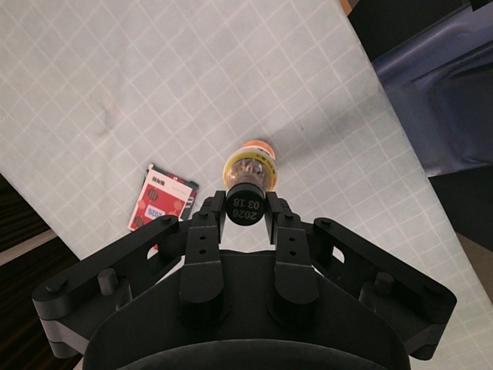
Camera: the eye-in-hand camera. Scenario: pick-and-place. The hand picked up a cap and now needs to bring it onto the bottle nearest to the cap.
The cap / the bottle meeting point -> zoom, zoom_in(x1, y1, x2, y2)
zoom_in(200, 150, 300, 250)
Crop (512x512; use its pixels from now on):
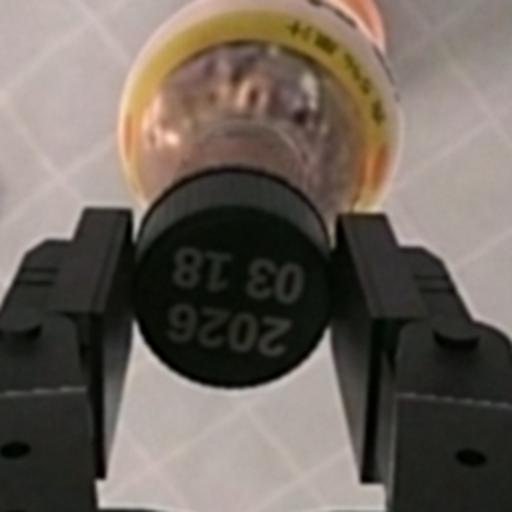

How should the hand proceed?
Swing the cap's tail end 6° left, pivoting on its leading end. Move the cap 2.2 mm left and 2.9 mm away from the camera. Then push it straight on.
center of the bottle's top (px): (234, 206)
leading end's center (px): (233, 256)
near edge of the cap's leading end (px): (261, 165)
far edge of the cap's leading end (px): (206, 341)
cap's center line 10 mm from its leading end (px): (233, 283)
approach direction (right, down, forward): [0.09, -0.26, 0.96]
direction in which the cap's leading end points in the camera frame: [-0.01, -0.33, 0.94]
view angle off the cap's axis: 23°
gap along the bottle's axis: 33.6 mm
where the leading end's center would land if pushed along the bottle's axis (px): (250, 195)
